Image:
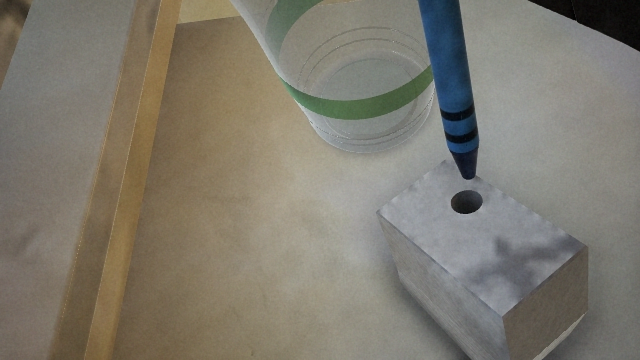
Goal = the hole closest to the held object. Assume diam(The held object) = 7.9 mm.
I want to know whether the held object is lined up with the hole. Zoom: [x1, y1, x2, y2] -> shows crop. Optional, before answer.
[370, 40, 570, 240]
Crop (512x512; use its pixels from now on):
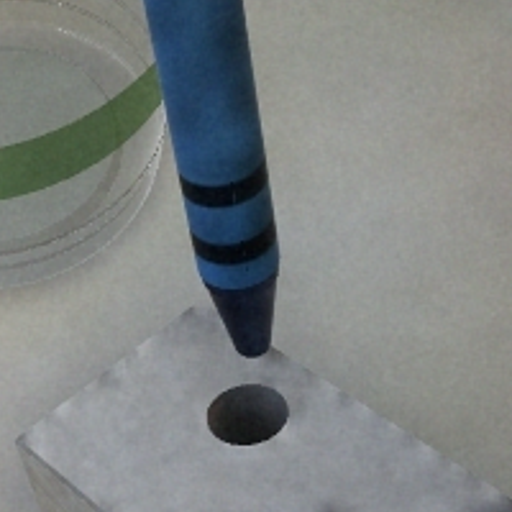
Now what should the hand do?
Move the held object 2.0 mm left and 1.6 mm farther from the camera. Then push it straight in.
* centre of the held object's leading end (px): (253,347)
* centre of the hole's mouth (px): (247,414)
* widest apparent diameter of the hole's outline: 83 px
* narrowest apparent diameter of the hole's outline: 60 px
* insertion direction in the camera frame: [0.31, 0.68, 0.67]
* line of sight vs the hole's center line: 42°
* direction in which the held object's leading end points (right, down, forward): [0.30, 0.67, 0.68]
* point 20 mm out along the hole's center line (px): (219,283)
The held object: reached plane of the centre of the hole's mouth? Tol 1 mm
no
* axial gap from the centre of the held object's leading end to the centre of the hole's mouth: 11.6 mm
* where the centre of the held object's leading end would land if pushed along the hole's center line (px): (268,421)
